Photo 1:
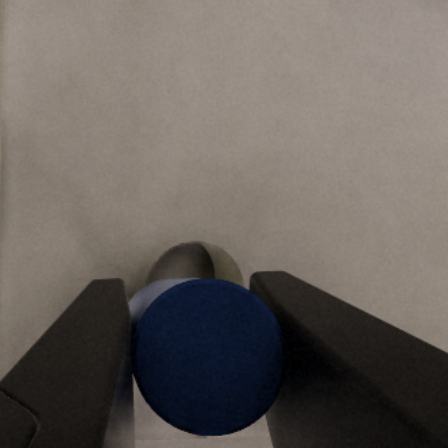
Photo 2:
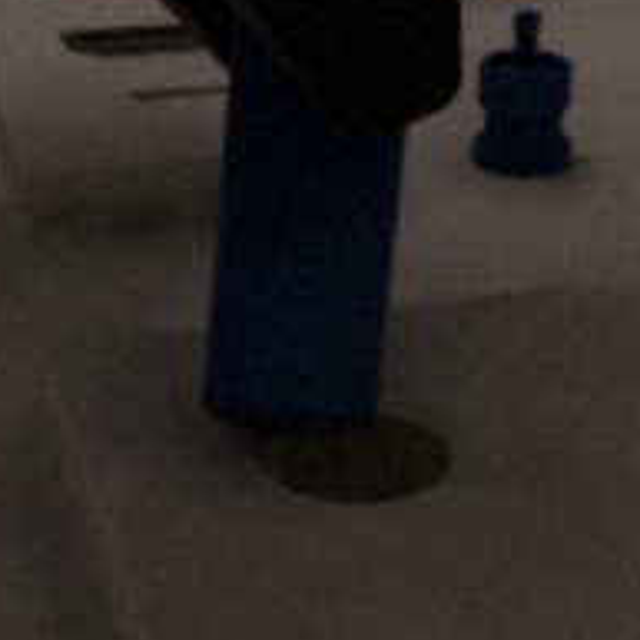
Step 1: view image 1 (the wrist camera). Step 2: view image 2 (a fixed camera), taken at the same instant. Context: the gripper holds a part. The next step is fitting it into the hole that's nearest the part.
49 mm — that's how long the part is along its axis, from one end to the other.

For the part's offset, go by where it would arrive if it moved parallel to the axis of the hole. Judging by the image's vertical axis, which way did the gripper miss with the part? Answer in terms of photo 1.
Down

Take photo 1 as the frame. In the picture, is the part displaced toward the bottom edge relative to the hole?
Yes

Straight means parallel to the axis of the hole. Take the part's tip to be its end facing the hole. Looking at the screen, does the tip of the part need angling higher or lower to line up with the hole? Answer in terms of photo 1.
Higher

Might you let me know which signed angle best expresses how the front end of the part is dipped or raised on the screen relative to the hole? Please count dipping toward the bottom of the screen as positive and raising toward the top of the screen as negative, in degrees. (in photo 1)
+10°

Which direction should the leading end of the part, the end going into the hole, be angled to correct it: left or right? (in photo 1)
left

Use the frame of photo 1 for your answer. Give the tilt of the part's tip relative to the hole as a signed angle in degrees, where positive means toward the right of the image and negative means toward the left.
+13°

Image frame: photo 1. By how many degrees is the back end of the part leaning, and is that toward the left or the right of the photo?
13°, toward the left.

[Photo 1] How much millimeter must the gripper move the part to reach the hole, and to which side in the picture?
5 mm to the right
